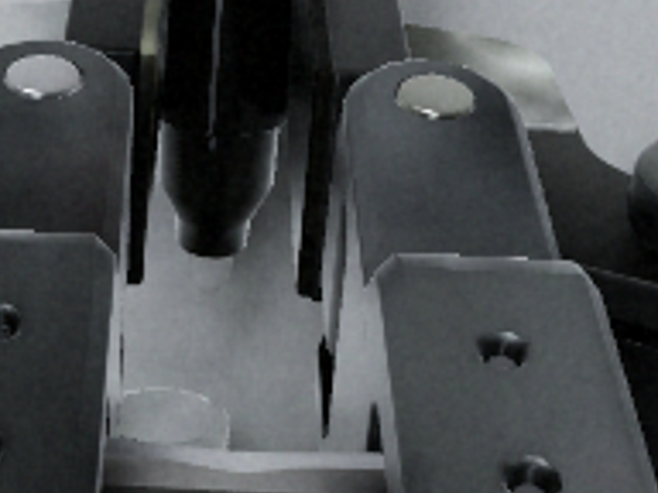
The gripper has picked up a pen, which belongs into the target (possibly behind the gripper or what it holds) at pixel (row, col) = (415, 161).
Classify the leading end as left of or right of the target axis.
right
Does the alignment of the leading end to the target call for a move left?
yes
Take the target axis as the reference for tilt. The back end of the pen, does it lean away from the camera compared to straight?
No
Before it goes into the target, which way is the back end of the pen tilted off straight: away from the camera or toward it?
The back end is tilted 11° toward the camera.
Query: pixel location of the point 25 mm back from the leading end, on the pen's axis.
[222, 62]
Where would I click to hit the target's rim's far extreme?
[163, 390]
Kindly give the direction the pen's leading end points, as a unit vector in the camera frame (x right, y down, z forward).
[-0.04, 0.92, 0.40]
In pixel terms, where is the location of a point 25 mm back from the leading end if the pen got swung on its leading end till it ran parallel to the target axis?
[215, 44]
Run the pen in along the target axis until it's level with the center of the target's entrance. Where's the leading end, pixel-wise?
[204, 417]
